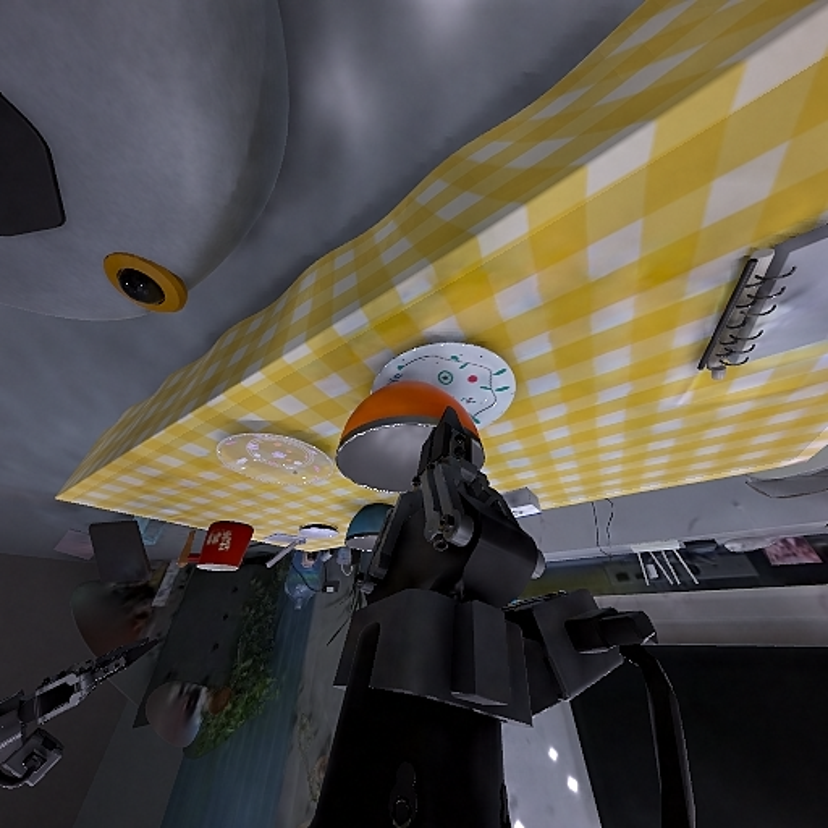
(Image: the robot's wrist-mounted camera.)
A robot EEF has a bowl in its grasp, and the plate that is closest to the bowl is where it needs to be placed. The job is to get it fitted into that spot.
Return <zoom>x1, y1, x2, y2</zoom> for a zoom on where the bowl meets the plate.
<zoom>260, 220, 610, 570</zoom>
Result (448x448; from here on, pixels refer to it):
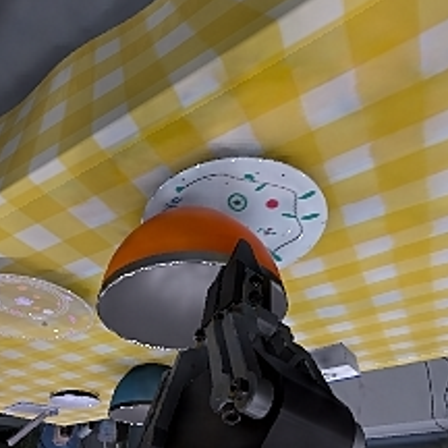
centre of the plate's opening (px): (233, 232)
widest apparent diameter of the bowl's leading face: 90 px
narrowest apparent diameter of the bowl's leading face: 58 px
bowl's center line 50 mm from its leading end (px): (192, 291)
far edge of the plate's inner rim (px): (232, 276)
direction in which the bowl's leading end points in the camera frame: [-0.02, -0.79, 0.61]
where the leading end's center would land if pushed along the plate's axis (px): (191, 232)
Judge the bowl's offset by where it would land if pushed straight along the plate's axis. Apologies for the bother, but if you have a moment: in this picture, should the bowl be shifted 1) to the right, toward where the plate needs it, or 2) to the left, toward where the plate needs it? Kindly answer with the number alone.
1
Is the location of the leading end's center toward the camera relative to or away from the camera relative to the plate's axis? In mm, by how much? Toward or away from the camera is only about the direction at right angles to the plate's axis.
Can't tell exactly from this view: somewhere between 8.0 mm toward and 3.0 mm away. I'd look again from closer, or from another side.
